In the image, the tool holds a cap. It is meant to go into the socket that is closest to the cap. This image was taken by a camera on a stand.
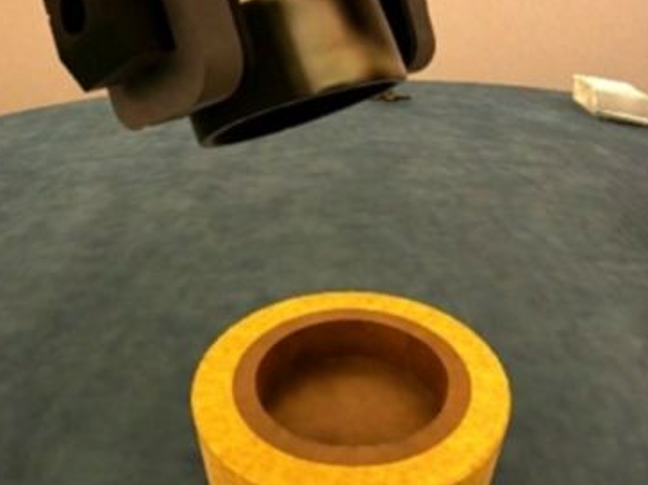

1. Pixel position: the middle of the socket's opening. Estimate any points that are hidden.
[351, 374]
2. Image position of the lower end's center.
[305, 116]
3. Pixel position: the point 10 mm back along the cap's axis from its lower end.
[279, 51]
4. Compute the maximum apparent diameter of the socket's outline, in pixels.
194
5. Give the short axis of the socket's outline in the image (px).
127
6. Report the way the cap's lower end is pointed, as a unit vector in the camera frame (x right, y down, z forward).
[0.35, 0.89, 0.30]
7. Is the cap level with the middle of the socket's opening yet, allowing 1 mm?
no
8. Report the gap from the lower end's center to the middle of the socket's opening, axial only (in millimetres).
40
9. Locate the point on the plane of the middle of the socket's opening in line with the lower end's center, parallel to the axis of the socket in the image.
[313, 350]
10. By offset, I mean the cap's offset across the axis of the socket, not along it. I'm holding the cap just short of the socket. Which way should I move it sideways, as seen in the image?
Right.
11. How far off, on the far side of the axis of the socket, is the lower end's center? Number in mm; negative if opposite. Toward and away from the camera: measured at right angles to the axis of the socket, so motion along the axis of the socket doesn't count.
7
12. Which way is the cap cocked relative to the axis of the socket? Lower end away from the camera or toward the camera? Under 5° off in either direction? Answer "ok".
toward
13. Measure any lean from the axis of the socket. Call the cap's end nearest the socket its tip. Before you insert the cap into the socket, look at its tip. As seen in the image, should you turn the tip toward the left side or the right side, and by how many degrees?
The left side, 19 degrees
